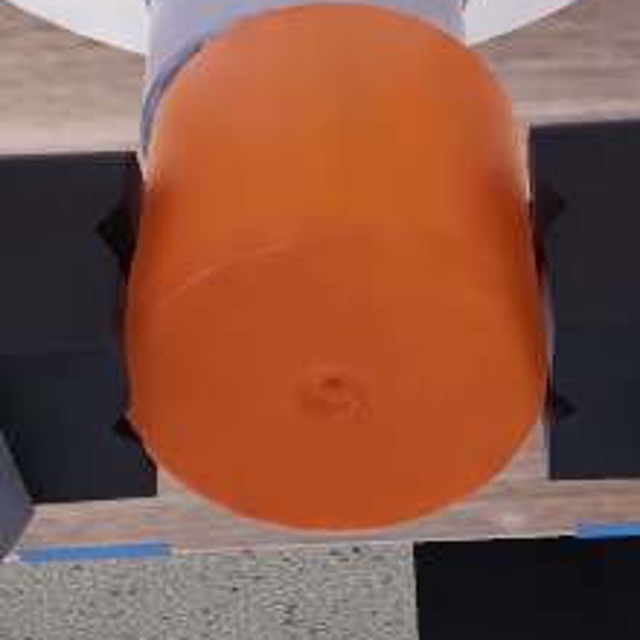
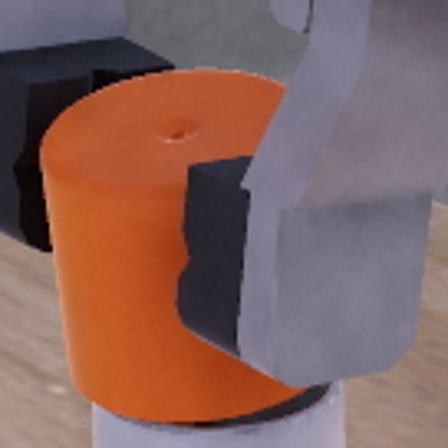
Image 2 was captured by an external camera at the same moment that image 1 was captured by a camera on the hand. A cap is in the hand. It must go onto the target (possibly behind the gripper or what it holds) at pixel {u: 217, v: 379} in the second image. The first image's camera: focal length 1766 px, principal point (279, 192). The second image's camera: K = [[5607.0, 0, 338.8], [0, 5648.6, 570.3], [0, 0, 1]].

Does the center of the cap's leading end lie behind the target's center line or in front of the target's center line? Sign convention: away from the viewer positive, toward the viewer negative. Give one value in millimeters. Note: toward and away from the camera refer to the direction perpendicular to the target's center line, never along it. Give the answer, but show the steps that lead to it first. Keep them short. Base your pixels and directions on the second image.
The second image: leading end at (205, 353), target at (217, 379)
The first image: leading end at (334, 160), target at (307, 142)
Let g be the gap along the axis, d the offset away from the second image's camera, and s the offset to the right in the second image
s ≈ -1.1 mm
In the second image it looks 2.5 mm out along the axis: 0.91 g + 0.41 d = 2.5
In the first image it looks 1.9 mm across the axis (right is positive): 0.85 d - 0.53 s = 1.9
Solving: g = 2.0 mm, d = 1.5 mm
So: 1.5
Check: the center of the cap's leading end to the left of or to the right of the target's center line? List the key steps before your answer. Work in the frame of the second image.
Leading end at (205, 353), target at (217, 379)
Gap along the axis ≈ 2.1 mm
Pushed straight on, it lands at (206, 372)
Its miss has a component of 11.3 px to the left
Scale that way ≈ 10.32 px/mm
Offset = 11.3 / 10.32 = 1.1 mm
So: Left
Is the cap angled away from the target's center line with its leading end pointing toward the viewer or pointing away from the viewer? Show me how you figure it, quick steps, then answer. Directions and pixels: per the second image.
If it were straight, the cap would be seen about 66° from end-on
It's seen about 61° from end-on
Its rear end leans 66 - 61 = 5° toward the viewer, so its leading end points away from the viewer
So: Away
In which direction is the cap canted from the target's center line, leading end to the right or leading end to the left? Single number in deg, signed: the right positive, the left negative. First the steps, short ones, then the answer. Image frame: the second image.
Leading end at (205, 353)
20 mm back along its center line: (182, 168)
If it were straight, that would be at (201, 159)
The difference has a component of 19.8 px to the left
At about 10.51 px/mm, that's 19.8 / 10.51 = 1.9 mm
Its rear end leans asin(1.9 / 20) = 5° that way, so its leading end points to the right
So: 5
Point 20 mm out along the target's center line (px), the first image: (309, 351)
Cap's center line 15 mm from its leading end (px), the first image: (332, 295)
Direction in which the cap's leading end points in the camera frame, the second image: [0.10, 0.85, 0.52]
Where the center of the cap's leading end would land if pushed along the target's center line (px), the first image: (334, 140)
